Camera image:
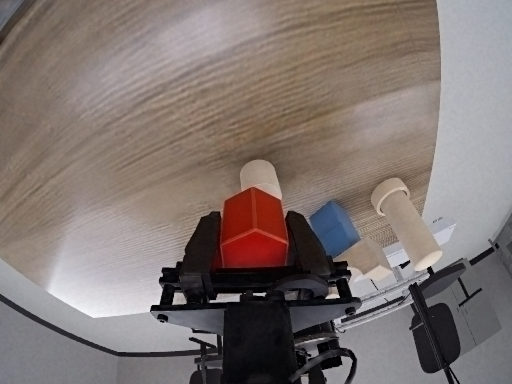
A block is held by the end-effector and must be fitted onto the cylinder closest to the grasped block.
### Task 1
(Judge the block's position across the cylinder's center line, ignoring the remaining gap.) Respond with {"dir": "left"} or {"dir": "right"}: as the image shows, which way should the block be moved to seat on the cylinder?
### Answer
{"dir": "right"}

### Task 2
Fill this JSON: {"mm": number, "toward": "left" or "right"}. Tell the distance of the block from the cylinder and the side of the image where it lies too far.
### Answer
{"mm": 8.5, "toward": "left"}

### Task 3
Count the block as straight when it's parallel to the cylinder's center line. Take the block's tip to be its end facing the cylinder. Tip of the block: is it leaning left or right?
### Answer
Right.

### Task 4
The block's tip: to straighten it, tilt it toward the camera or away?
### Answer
Toward, by 7°.

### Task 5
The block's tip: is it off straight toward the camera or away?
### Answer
Away, by 7°.
